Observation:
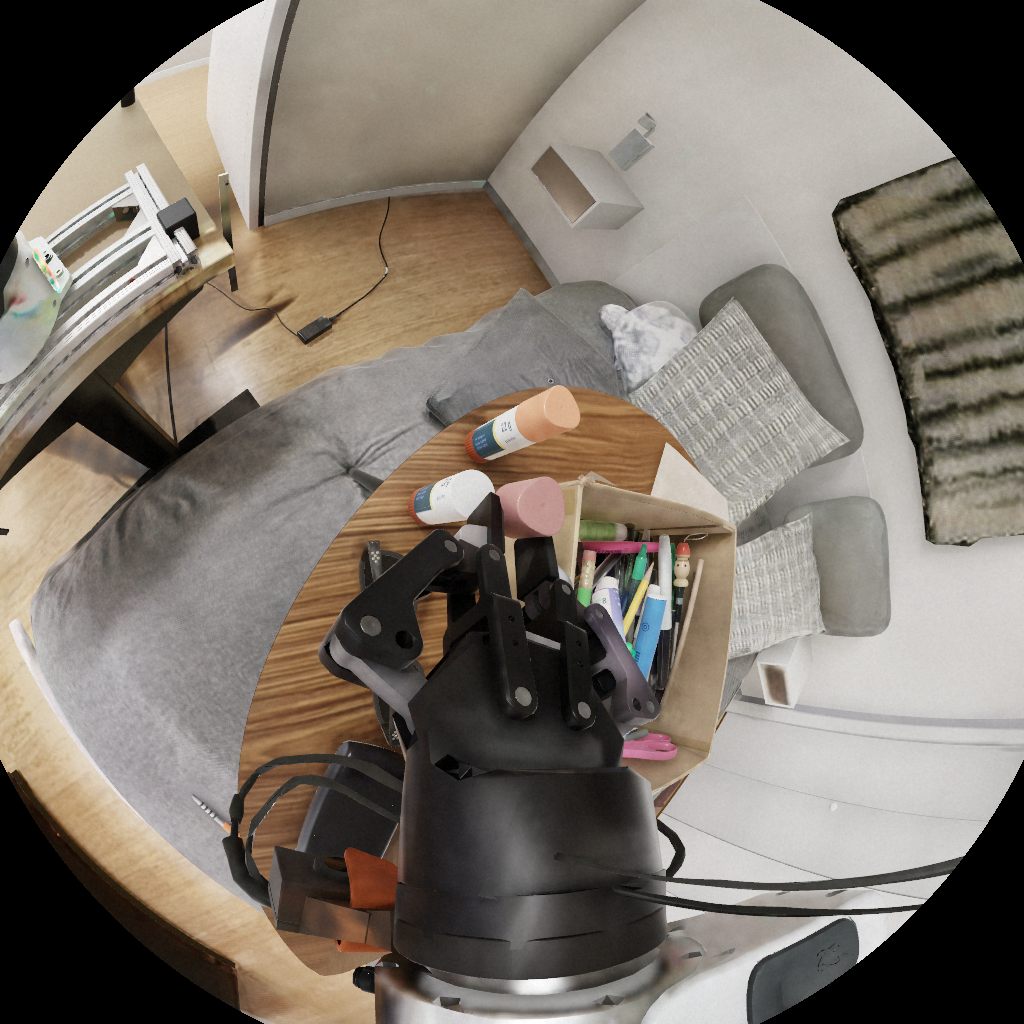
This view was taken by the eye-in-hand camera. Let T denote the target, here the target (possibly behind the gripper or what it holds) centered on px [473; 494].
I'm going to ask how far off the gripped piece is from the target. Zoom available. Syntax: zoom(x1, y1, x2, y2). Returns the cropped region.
zoom(410, 420, 580, 590)
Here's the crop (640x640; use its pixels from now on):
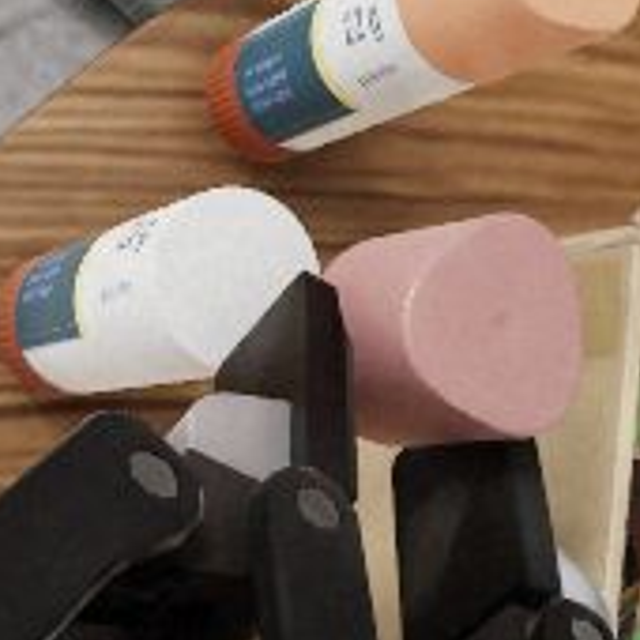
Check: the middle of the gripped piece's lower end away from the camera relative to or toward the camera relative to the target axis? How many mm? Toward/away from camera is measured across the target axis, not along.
Away, 8.1 mm
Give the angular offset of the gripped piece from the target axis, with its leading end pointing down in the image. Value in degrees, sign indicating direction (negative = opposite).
0
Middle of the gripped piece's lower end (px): (395, 341)
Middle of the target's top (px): (239, 279)
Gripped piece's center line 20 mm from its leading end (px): (483, 328)
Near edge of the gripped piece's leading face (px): (305, 361)
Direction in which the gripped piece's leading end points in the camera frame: [-0.52, 0.08, 0.85]
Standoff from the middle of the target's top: 25.0 mm
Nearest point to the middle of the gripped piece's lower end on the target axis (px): (325, 257)
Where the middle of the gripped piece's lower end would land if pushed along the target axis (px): (304, 354)
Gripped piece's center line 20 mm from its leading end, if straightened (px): (484, 329)
